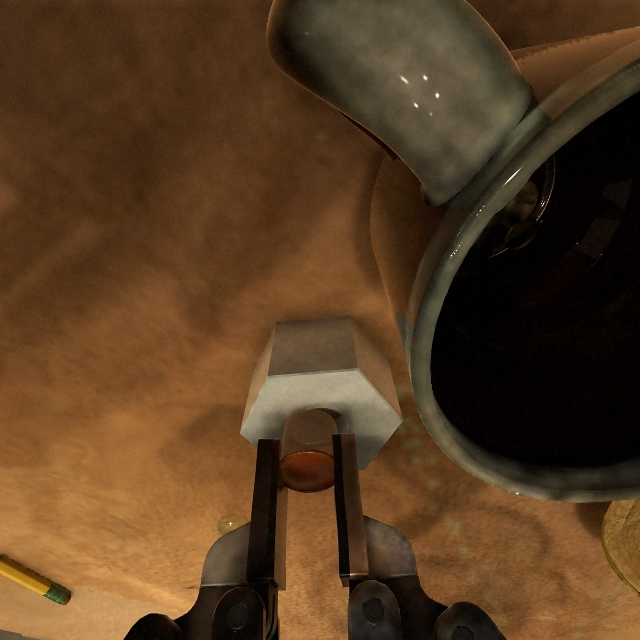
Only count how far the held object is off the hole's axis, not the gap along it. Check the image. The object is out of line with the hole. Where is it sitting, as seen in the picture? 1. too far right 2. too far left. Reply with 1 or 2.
2
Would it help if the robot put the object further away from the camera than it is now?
Yes
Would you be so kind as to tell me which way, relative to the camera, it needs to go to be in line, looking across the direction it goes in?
Away from the camera
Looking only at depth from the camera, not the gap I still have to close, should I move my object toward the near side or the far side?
Toward the far side.
